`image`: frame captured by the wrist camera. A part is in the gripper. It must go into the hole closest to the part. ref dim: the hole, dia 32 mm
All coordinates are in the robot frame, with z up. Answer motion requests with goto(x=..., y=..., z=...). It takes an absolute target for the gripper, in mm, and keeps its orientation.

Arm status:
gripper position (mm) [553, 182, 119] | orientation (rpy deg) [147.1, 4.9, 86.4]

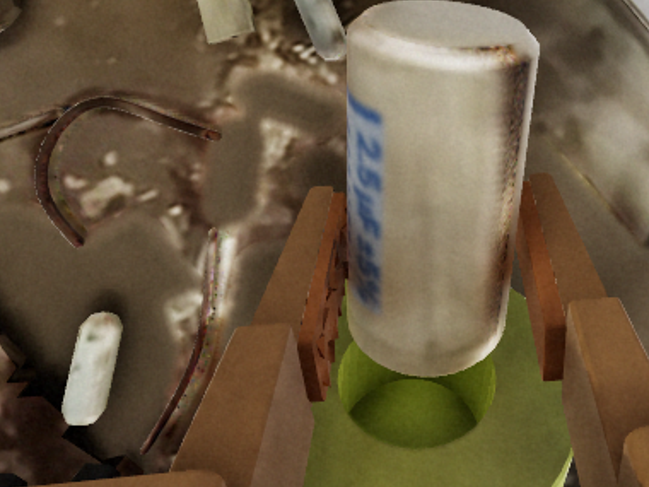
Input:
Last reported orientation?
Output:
[147.1, 4.9, 86.4]
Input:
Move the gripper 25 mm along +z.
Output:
goto(x=553, y=182, z=144)
